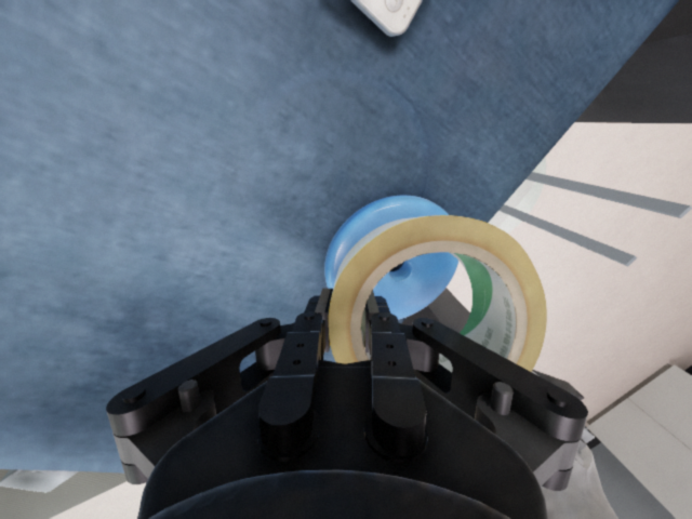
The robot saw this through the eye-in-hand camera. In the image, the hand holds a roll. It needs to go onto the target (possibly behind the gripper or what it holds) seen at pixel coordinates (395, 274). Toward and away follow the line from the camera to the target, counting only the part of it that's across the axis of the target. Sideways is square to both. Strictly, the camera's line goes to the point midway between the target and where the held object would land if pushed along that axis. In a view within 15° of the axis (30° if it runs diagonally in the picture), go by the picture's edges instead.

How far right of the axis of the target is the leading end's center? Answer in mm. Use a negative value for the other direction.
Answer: 1
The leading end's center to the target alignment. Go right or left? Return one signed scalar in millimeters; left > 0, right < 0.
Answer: 1
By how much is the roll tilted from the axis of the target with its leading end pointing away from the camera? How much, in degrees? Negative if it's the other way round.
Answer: 24
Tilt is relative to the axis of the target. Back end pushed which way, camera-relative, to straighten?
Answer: Away from the camera.
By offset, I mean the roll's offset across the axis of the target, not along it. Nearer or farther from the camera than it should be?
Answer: farther
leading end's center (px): (413, 298)
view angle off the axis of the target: 39°
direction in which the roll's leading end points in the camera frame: [0.02, -0.15, 0.99]
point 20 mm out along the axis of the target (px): (406, 289)
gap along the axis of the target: 25 mm
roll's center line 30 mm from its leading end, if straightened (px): (436, 329)
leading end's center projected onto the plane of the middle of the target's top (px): (399, 278)
